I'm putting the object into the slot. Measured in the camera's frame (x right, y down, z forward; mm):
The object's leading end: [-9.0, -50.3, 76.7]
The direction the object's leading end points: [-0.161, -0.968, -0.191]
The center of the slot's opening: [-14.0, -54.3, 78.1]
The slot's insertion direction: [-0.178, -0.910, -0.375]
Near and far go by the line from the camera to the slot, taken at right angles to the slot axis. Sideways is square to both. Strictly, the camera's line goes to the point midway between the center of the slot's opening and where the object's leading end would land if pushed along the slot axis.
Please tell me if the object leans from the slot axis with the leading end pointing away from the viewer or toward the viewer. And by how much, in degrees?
Away, 11 degrees
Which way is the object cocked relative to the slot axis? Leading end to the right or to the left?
Right
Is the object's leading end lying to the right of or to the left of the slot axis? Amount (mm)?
Right, 4.0 mm
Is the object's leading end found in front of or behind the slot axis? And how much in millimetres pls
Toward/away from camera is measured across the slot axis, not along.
In front, 3.2 mm
